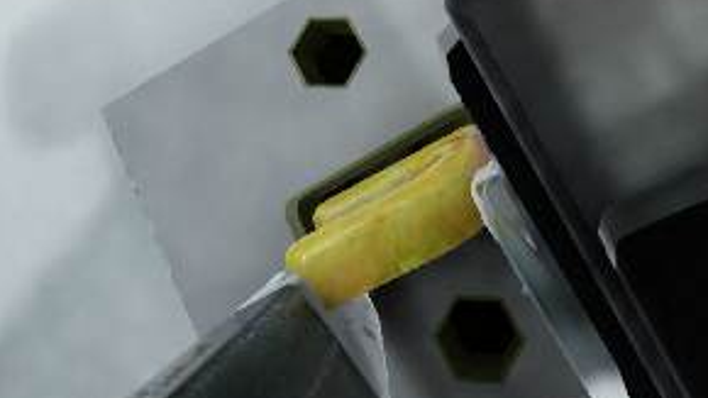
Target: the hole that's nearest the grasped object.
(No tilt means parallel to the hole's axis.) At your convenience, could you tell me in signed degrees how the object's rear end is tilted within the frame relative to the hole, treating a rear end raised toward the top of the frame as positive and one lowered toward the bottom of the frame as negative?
-13°

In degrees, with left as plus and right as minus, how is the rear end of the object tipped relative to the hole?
-2°

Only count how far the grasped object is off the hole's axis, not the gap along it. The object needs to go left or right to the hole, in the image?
Left

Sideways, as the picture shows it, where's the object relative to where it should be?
Too far right
